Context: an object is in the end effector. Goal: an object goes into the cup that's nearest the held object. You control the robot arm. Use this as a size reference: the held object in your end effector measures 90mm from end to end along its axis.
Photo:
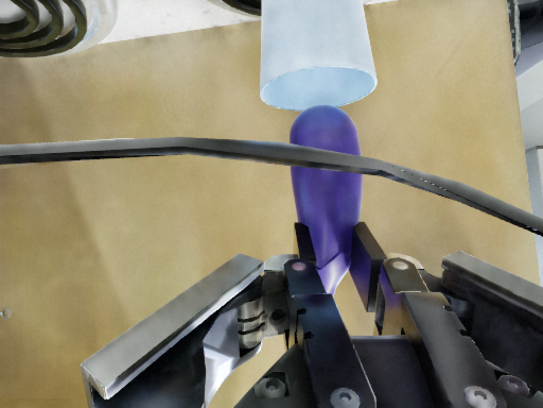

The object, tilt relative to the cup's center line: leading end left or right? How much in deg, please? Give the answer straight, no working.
0°
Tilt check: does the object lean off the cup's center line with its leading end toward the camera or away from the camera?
Toward
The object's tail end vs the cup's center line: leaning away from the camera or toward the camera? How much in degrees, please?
Away, 3°
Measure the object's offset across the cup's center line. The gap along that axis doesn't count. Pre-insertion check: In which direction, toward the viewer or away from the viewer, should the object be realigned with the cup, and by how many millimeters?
Toward the viewer, 10.1 mm
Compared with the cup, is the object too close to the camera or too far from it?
Too far
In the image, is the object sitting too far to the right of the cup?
Yes
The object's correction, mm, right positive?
-0.7 mm
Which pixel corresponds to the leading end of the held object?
(320, 105)
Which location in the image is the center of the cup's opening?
(317, 91)
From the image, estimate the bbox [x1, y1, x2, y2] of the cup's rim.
[262, 67, 374, 110]
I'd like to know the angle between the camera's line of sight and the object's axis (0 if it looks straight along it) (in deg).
75°
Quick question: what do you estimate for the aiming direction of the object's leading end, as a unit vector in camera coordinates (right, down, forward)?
[-0.07, -1.00, 0.03]
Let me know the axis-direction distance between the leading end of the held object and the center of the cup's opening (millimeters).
2.6 mm
